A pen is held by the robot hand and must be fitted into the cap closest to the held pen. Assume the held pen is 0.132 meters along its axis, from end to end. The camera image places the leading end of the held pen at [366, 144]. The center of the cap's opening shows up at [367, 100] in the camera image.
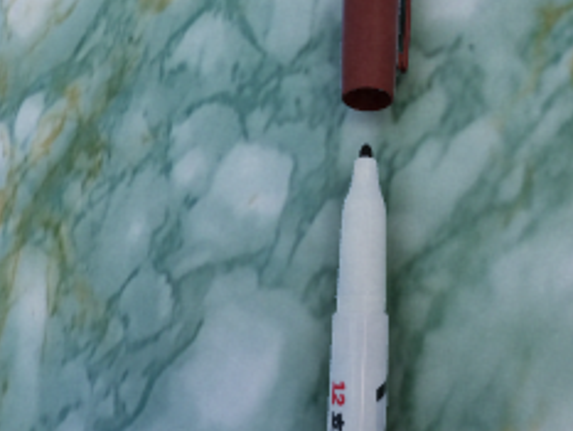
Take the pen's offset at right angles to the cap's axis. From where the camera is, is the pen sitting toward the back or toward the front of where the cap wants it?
front
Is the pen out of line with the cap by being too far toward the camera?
Yes
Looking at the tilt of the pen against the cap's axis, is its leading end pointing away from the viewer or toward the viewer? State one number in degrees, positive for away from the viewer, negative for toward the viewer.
0
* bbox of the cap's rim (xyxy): [344, 88, 390, 110]
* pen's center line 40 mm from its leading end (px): [359, 354]
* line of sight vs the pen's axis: 67°
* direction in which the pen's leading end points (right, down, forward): [0.04, -0.98, 0.18]
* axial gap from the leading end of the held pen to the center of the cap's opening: 0.010 m
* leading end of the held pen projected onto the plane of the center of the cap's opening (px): [368, 94]
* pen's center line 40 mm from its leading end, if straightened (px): [358, 354]
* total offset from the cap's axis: 0.002 m
